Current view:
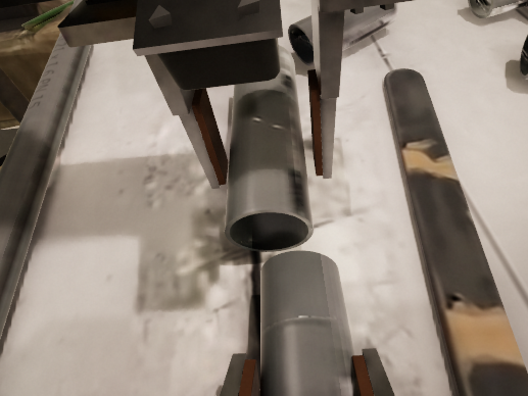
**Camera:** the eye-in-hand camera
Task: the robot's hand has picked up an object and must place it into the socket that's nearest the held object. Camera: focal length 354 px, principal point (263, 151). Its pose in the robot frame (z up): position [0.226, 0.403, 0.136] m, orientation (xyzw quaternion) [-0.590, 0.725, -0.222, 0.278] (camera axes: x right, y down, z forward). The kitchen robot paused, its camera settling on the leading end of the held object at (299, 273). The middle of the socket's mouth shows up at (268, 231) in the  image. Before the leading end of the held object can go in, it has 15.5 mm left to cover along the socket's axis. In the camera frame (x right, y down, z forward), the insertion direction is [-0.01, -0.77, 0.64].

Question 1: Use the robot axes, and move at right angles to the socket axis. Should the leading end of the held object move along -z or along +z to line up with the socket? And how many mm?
+z, 2 mm

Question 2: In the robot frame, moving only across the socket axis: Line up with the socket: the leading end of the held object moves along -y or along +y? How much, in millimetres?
+y, 10 mm

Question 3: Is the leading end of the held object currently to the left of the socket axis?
No

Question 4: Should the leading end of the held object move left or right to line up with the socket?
Left
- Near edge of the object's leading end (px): (299, 250)

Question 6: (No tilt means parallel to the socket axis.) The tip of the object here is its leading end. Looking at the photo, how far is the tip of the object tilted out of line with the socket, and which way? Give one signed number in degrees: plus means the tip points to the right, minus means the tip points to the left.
2°

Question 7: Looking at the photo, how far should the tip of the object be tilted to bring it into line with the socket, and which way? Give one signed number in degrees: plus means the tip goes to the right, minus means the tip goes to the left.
-2°

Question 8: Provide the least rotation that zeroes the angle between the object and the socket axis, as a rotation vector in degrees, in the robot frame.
[-2, -11, 1]
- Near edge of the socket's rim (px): (266, 211)

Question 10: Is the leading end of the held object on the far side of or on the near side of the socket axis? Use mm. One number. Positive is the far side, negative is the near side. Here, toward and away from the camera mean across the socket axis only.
+2

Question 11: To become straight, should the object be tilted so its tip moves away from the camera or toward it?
It should be tilted so its tip moves toward the camera.
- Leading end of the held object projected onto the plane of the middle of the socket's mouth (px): (296, 232)
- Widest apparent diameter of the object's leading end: 78 px
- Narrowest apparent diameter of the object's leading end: 44 px

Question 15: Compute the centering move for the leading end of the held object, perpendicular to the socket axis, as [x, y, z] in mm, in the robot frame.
[1.3, 9.9, 2.5]

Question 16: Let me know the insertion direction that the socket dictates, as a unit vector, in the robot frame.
[0.99, -0.14, 0.02]
